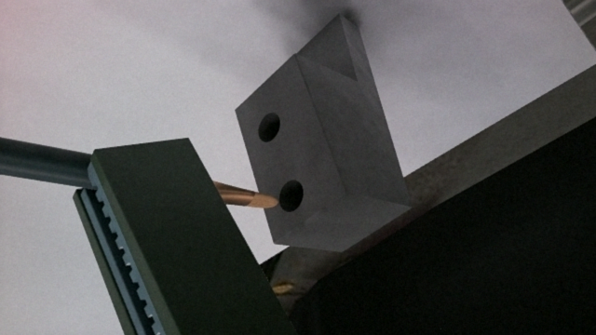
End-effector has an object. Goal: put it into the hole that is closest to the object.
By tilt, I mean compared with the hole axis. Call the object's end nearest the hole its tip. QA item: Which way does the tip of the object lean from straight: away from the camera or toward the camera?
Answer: The tip leans 15.0° toward the camera.
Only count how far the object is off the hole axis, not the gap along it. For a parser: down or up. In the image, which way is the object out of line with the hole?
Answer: down
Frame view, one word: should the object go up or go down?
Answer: up
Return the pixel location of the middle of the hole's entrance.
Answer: (291, 195)
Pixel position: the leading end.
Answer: (277, 203)
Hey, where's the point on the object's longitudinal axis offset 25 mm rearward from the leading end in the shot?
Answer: (190, 188)
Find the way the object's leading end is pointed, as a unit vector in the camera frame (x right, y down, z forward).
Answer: [0.85, 0.18, 0.50]
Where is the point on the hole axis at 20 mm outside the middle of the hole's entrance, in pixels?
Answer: (236, 184)
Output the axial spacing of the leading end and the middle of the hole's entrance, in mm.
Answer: 4.9 mm
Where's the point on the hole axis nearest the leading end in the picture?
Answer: (278, 193)
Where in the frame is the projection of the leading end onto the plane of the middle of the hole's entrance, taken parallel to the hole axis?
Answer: (289, 205)
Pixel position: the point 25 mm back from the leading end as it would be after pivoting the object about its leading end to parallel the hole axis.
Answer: (203, 189)
